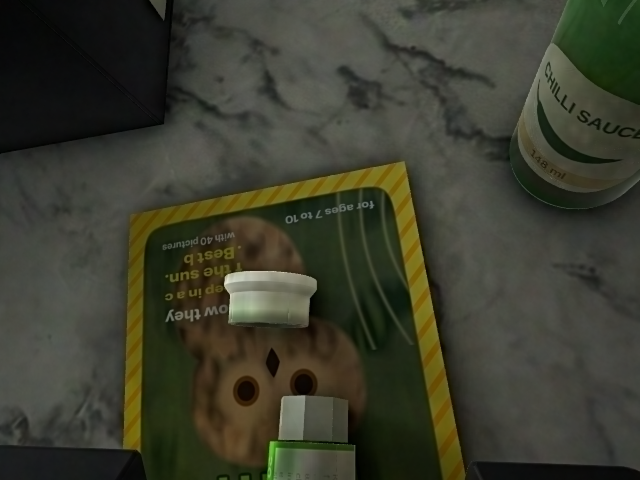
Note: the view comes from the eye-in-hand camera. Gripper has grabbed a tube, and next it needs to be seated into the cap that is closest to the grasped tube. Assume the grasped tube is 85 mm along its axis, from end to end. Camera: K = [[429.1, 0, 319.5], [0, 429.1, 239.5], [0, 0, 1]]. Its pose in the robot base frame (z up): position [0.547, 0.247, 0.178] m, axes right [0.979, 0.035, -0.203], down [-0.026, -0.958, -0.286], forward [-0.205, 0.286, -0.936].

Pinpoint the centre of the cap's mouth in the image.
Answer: (268, 325)
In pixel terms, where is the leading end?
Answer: (314, 399)
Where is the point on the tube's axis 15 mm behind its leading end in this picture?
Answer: (312, 446)
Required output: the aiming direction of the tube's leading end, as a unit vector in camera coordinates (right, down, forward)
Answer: [0.04, -0.90, 0.44]
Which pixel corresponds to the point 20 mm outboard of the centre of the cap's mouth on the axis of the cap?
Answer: (265, 383)
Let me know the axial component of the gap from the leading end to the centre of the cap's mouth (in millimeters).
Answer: 24.8
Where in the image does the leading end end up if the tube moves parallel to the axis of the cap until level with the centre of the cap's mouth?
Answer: (316, 326)
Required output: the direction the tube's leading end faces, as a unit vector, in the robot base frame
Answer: [-0.03, 0.99, -0.16]
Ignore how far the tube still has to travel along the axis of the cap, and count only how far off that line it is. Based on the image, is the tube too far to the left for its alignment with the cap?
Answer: No
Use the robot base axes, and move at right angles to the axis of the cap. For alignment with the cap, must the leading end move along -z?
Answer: No
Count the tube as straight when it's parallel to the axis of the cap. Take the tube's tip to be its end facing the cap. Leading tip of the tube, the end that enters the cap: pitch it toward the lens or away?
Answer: Toward the lens
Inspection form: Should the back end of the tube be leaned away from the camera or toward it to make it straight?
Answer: The back end should be leaned 11° away from the camera.
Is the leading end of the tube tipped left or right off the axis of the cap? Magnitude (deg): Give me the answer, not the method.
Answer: 1° right
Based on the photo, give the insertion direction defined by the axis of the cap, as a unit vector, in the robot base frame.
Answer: [0.00, 1.00, 0.03]
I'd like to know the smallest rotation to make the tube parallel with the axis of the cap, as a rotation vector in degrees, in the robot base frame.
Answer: [11, 0, -2]
